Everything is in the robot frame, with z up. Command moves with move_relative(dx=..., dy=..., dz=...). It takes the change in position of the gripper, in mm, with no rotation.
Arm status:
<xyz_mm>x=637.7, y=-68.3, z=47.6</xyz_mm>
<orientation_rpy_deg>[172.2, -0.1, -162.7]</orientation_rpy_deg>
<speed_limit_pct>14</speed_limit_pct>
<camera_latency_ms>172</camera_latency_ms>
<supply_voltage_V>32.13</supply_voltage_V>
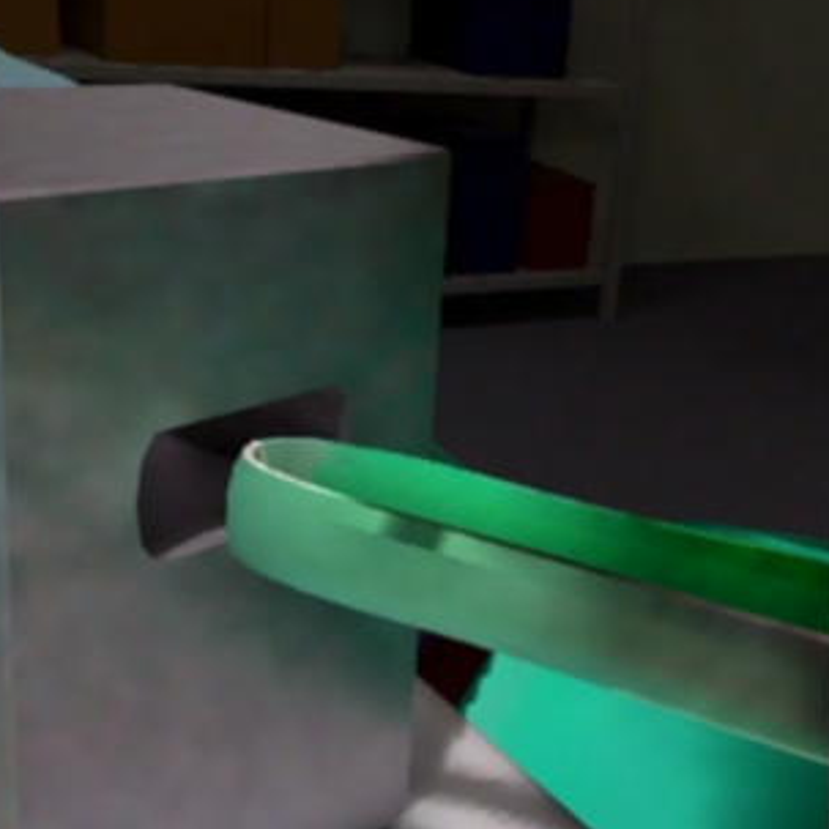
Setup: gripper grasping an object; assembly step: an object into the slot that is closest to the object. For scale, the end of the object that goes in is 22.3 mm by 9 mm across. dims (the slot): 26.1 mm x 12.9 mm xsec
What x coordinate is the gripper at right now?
637.7
